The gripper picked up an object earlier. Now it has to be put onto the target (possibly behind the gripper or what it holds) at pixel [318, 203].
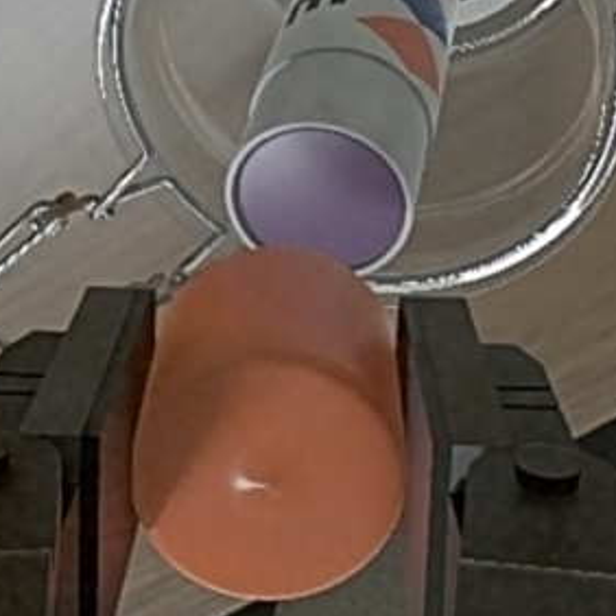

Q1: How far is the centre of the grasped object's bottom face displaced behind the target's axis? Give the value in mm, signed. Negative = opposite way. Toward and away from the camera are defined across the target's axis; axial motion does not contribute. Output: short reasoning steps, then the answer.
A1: Leading end at [276, 358], target at [318, 203]
Gap along the axis ≈ 30.5 mm
Pushed straight on, it lands at [321, 202]
Its miss has a component of 1.7 px toward the viewer
Scale that way ≈ 6.25 px/mm
Offset = 1.7 / 6.25 = 0.3 mm
Answer: -0.3

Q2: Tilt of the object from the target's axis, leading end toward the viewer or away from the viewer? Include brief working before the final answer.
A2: Leading end at [276, 358]
20 mm back along its center line: [270, 455]
If it were straight, that would be at [237, 492]
The difference has a component of 38.4 px toward the viewer
At about 7.33 px/mm, that's 38.4 / 7.33 = 5.2 mm
Its tail end leans asin(5.2 / 20) = 15° that way, so its leading end points away from the viewer
Answer: Away

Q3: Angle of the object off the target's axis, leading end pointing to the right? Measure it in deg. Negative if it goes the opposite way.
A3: -6

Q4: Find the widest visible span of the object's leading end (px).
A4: 243

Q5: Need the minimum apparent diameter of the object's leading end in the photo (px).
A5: 221

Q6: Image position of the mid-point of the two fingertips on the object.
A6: [273, 406]

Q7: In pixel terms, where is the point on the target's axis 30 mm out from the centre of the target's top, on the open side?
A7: [273, 356]

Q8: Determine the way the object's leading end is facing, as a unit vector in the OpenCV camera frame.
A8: [-0.02, -0.23, 0.97]

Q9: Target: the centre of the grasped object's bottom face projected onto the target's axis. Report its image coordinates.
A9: [272, 359]
